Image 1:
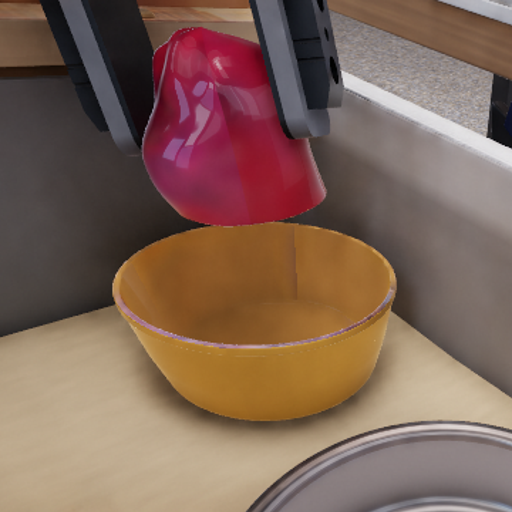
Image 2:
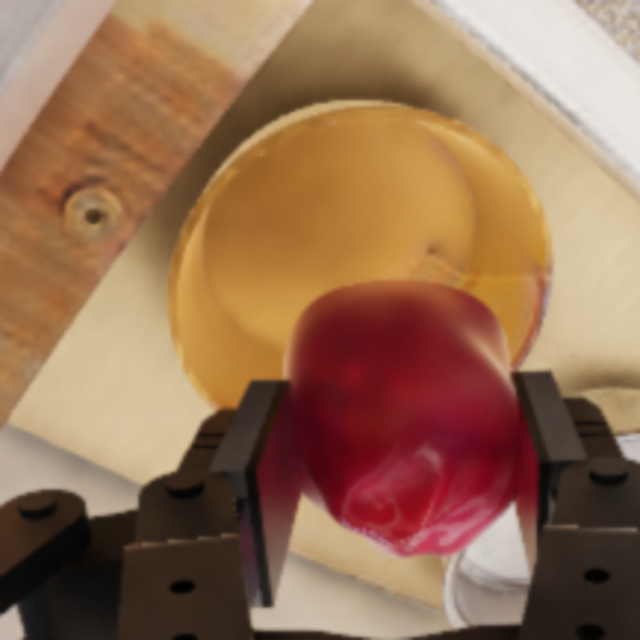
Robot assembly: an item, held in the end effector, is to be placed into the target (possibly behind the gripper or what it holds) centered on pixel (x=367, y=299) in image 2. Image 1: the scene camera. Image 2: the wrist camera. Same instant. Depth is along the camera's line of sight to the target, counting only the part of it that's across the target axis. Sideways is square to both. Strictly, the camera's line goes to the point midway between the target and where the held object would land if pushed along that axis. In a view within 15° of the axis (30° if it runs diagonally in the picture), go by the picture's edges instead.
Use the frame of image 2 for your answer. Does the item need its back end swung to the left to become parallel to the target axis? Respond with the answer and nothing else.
no
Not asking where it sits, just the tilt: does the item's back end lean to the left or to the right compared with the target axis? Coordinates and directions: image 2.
left
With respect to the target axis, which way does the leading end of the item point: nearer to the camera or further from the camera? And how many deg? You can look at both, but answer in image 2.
3° further
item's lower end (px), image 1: (250, 198)
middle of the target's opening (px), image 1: (264, 276)
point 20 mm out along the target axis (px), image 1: (256, 216)
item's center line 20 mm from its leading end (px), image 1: (231, 125)
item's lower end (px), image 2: (393, 371)
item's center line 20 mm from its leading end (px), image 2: (409, 435)
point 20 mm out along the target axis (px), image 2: (389, 348)
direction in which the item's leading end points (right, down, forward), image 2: [-0.15, -0.46, 0.88]
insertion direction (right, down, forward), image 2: [-0.25, -0.46, 0.85]
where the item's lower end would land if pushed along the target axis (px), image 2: (364, 304)
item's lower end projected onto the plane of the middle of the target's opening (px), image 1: (261, 278)
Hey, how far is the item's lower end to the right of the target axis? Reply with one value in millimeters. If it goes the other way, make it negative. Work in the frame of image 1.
-1
